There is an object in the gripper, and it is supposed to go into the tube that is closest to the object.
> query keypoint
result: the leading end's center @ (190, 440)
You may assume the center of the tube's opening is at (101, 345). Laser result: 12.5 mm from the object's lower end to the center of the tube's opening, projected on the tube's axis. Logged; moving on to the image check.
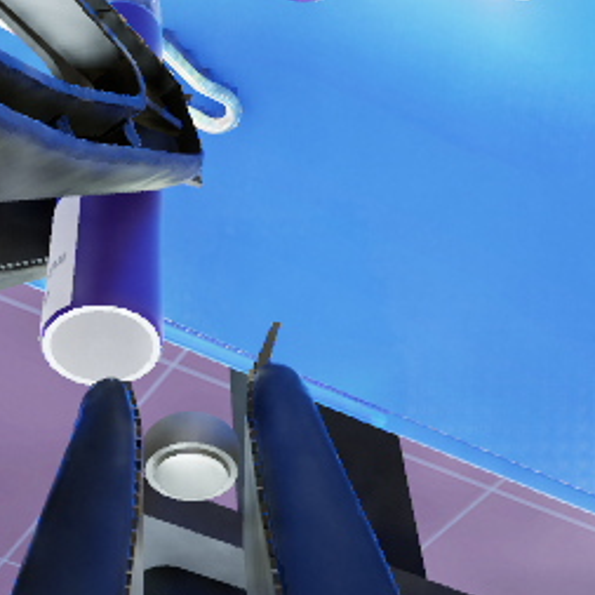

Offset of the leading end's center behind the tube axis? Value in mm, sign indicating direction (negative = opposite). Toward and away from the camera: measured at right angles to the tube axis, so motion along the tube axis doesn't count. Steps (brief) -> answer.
Leading end at (190, 440), tube at (101, 345)
Gap along the axis ≈ 12.5 mm
Pushed straight in, it lands at (189, 324)
Its miss has a component of 24.0 px toward the viewer
Scale that way ≈ 6.57 px/mm
Offset = 24.0 / 6.57 = 3.7 mm
Answer: -3.7

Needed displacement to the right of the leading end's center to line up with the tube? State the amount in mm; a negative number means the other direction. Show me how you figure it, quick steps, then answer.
Leading end at (190, 440), tube at (101, 345)
Gap along the axis ≈ 12.5 mm
Pushed straight in, it lands at (189, 324)
Its miss has a component of 86.9 px to the right
Scale that way ≈ 9.72 px/mm
Offset = 86.9 / 9.72 = 8.9 mm
Answer: -8.9

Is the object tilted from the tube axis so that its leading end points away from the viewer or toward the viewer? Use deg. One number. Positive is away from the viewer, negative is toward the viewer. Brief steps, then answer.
If it were straight, the object would be seen about 56° from end-on
It's seen about 56° from end-on
Its back end leans 56 - 56 = 0°
Answer: 0

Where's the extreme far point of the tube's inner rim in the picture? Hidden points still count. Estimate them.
(101, 380)

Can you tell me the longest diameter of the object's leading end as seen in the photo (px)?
96

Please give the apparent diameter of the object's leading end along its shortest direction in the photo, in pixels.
61

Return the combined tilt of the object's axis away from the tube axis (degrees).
1
